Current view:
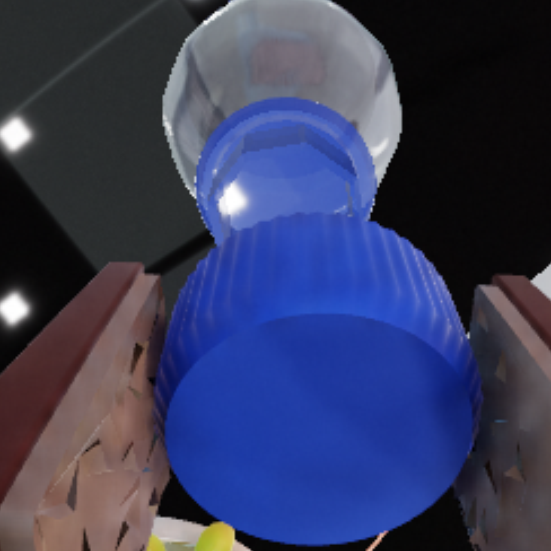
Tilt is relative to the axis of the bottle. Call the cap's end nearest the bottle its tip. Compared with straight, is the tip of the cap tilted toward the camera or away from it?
The tip is tilted 3° toward the camera.

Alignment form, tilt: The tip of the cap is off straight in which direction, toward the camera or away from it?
The tip is off straight by 3° toward the camera.

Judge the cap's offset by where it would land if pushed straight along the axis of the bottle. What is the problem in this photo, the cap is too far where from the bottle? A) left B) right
B
